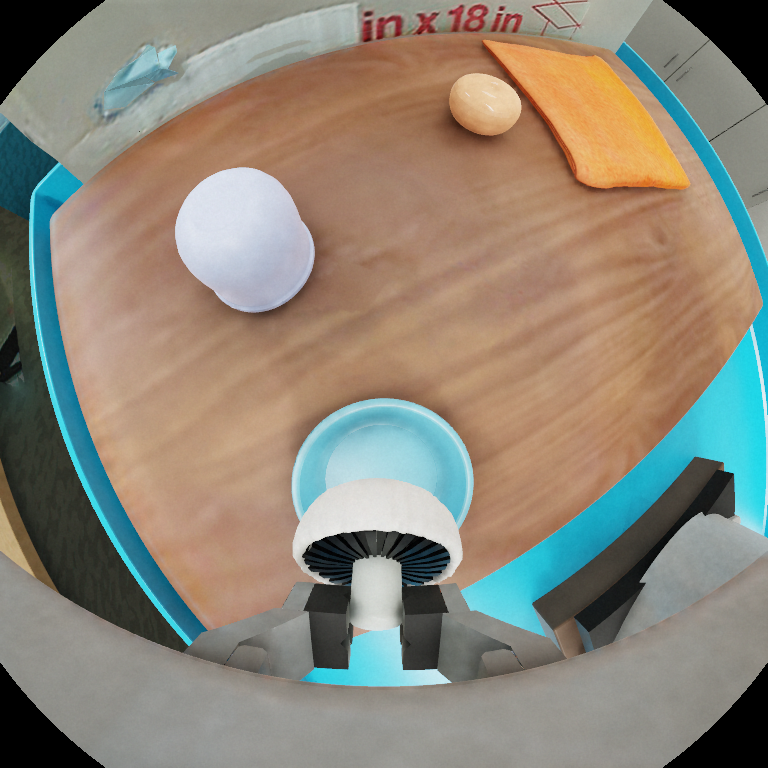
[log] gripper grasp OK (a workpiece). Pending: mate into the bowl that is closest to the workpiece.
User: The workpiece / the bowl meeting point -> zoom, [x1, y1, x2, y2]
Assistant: [170, 290, 550, 670]
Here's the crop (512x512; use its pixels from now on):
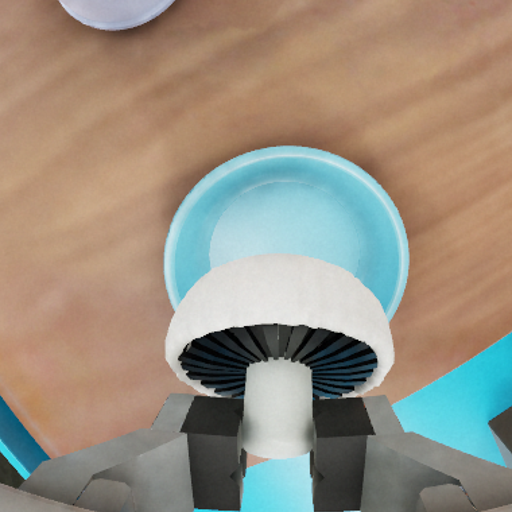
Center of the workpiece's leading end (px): (280, 298)
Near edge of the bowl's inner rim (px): (268, 159)
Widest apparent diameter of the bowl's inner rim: 227 px
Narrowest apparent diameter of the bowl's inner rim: 210 px
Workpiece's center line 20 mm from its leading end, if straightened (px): (286, 339)
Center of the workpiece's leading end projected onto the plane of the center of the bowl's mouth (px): (275, 261)
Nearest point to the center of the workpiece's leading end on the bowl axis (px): (298, 312)

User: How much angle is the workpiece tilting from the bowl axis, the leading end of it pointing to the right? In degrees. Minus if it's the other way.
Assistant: 9

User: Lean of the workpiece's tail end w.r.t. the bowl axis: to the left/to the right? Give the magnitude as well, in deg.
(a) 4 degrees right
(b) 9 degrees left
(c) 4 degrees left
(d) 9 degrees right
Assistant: b

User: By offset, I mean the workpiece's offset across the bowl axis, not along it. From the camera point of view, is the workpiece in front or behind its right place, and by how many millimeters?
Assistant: In front, 4.1 mm

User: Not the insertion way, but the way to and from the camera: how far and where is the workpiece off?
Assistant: 4.1 mm too close to the camera

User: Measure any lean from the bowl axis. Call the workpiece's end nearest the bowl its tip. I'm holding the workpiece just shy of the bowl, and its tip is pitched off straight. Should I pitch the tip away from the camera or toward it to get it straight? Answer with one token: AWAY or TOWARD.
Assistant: AWAY

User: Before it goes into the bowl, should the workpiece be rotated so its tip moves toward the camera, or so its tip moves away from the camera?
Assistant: It should be rotated so its tip moves away from the camera.
